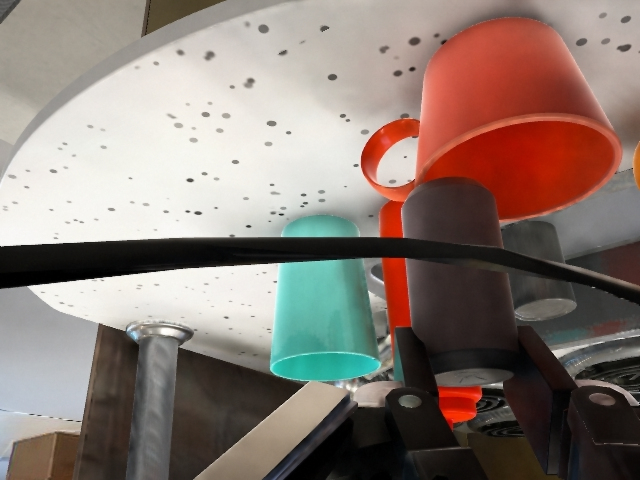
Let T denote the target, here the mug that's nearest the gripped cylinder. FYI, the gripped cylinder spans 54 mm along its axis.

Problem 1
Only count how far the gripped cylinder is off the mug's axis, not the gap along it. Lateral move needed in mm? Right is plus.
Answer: 20.2 mm
